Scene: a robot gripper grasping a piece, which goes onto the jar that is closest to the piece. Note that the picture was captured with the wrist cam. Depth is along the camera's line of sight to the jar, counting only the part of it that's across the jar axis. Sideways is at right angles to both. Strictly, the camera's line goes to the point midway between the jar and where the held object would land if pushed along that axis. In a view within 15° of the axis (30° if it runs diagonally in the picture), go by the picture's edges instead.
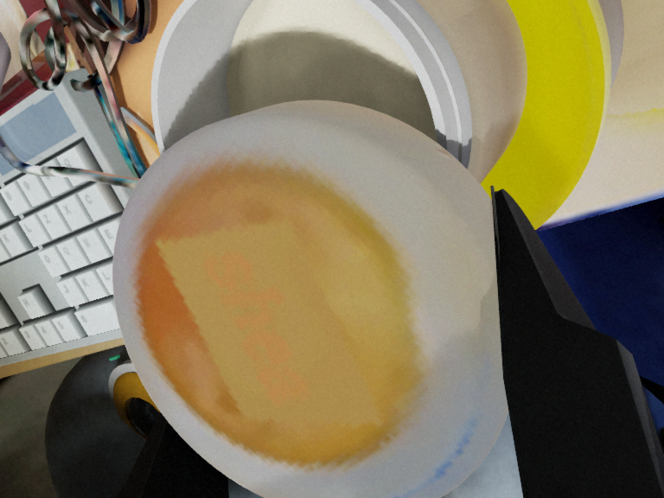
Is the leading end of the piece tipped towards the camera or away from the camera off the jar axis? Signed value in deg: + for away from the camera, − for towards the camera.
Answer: 8.1
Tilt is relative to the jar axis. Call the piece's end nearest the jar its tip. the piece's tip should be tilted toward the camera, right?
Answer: yes
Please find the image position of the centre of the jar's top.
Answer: (284,146)
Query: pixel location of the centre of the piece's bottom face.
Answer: (326,298)
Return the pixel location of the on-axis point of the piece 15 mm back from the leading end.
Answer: (288,336)
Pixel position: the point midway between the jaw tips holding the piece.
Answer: (329,271)
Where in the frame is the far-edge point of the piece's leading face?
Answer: (211,379)
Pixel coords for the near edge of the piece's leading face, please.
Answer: (484,187)
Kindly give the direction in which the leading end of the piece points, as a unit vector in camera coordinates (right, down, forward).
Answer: [0.39, -0.33, 0.86]
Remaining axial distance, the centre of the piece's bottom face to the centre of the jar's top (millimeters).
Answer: 11.4 mm
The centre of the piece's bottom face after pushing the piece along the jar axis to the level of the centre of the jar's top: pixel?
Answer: (354,268)
